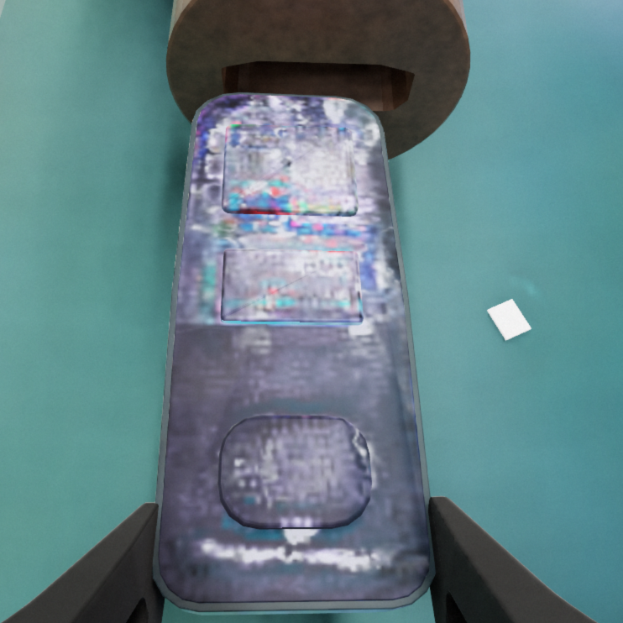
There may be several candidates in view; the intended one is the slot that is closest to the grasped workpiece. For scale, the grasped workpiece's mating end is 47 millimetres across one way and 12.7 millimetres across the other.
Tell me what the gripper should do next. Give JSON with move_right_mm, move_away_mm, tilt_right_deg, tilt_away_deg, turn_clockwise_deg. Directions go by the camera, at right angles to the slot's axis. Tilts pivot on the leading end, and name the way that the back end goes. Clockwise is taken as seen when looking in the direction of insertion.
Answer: {"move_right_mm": 7.9, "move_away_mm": 6.9, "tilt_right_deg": -2, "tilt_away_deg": 6, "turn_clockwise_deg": -2}
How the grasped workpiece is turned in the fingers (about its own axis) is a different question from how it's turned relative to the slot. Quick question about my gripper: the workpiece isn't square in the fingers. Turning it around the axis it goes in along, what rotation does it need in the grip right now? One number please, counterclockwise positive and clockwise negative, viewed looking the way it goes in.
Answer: 5°
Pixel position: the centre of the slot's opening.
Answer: [317, 87]
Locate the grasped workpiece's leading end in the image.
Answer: [287, 106]
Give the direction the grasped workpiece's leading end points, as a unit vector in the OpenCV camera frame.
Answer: [-0.02, -0.86, 0.51]
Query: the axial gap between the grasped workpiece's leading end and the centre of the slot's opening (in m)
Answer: 0.0130 m
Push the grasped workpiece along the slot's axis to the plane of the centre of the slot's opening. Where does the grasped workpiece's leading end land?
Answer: [288, 68]
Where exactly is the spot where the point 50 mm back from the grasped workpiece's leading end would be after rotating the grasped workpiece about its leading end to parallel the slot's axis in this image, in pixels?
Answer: [284, 280]
